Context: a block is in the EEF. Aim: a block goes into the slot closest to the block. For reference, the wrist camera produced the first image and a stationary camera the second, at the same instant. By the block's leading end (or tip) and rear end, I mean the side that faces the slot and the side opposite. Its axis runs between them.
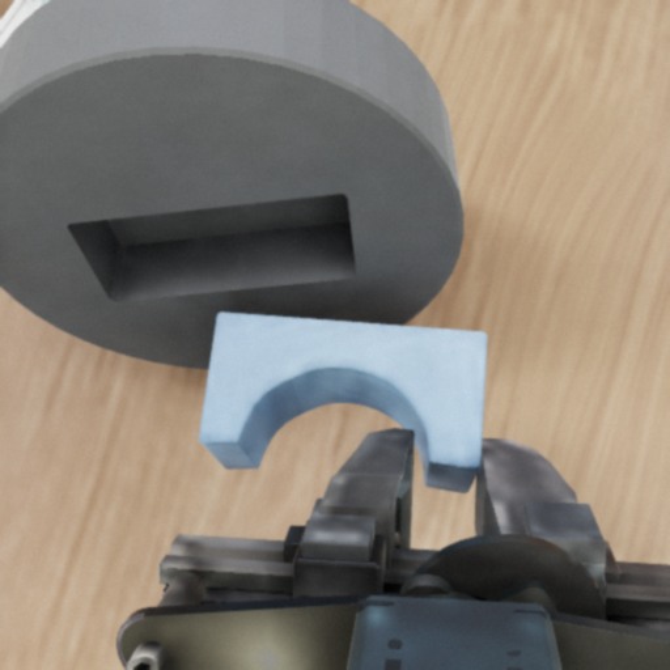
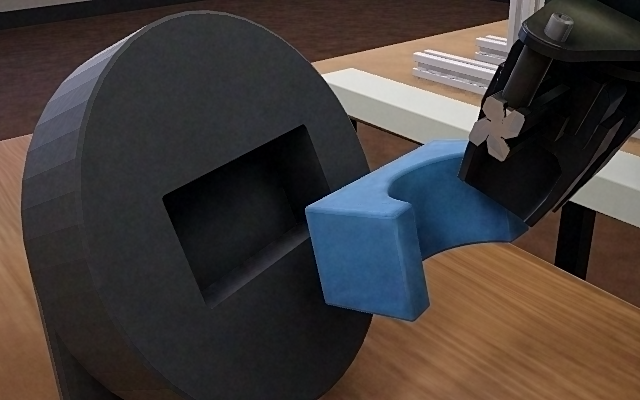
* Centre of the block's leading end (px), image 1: (352, 343)
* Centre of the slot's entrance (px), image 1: (218, 252)
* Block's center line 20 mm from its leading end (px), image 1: (341, 422)
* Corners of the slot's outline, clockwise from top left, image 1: (60, 224), (345, 193), (361, 277), (112, 302)
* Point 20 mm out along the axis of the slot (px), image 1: (214, 323)
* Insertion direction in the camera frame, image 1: [-0.02, -0.85, 0.53]
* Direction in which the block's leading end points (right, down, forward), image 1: [0.13, -0.93, 0.36]
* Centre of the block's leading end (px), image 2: (382, 215)
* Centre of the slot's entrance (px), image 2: (261, 207)
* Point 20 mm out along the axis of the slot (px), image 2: (314, 193)
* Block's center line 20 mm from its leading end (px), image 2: (436, 219)
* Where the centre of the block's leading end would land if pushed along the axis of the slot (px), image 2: (339, 225)
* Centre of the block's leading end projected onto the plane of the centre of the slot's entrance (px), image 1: (349, 285)
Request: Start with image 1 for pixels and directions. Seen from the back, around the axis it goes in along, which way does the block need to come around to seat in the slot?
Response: Counterclockwise
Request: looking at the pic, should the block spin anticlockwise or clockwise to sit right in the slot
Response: anticlockwise
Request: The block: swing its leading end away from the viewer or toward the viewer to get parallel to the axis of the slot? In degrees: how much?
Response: 12 deg away
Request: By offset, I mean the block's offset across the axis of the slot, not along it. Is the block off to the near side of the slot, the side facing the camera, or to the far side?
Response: far
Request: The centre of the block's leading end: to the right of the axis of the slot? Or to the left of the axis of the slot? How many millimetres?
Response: 32 mm right
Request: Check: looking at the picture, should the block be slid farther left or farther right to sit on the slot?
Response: Farther left
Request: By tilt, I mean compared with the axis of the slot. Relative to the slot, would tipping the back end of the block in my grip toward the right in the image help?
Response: Yes
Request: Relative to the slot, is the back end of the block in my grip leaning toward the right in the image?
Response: No
